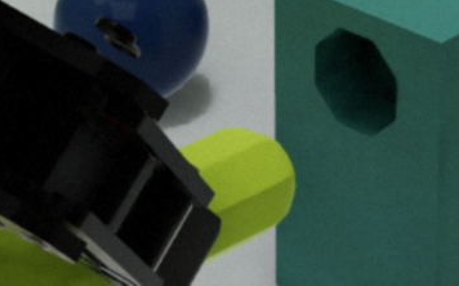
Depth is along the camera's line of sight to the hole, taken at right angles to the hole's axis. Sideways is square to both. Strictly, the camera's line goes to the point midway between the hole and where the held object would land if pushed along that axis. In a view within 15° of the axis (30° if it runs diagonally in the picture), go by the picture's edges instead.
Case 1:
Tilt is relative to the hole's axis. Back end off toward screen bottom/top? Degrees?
Toward screen top, 2°
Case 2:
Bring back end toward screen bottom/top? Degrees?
Toward screen bottom, 2°
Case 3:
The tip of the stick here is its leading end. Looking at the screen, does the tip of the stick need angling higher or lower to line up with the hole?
Higher
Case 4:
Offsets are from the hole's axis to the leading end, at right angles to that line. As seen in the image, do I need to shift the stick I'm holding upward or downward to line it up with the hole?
upward
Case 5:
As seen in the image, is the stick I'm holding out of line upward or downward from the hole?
downward
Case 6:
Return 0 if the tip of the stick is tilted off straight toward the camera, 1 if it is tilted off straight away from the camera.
1
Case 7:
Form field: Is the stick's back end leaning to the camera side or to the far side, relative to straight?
The back end leans 4° to the camera side.
